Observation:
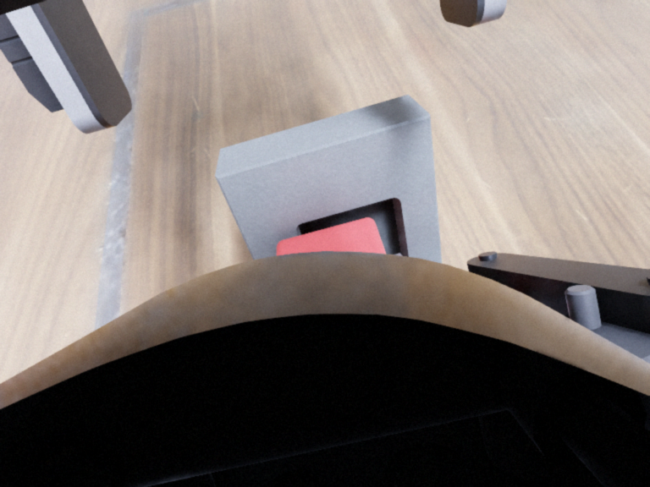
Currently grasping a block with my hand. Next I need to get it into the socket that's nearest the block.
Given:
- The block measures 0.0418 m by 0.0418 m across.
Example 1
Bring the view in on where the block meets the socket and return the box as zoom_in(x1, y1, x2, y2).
zoom_in(250, 90, 550, 390)
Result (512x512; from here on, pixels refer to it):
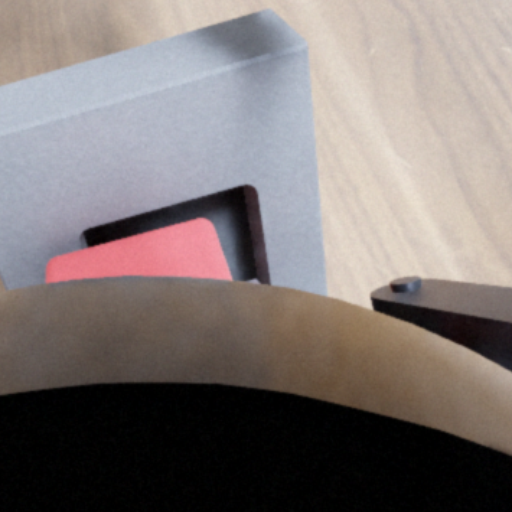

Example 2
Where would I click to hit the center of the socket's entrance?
(182, 277)

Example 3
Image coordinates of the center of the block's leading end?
(146, 297)

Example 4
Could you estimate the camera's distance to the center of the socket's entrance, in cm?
17.7 cm

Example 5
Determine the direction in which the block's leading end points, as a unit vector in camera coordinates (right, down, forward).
[-0.08, -0.57, 0.81]

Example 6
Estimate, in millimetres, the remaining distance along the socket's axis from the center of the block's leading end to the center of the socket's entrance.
2.7 mm

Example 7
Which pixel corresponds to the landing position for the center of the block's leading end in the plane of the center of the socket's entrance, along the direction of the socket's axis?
(144, 291)

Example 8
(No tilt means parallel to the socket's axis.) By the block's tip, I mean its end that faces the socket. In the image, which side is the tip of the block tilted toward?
Right

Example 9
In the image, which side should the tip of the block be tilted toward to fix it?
Left

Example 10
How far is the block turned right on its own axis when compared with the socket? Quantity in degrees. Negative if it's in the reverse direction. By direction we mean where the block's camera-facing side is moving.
-1

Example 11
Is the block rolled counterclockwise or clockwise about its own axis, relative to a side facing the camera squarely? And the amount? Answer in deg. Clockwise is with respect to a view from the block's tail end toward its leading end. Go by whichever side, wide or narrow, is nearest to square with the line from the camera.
Counterclockwise, 7°

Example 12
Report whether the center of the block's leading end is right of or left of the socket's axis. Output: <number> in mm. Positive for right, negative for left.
-10.6

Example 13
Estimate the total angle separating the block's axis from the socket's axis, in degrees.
3°

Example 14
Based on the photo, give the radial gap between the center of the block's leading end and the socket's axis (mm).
10.6 mm
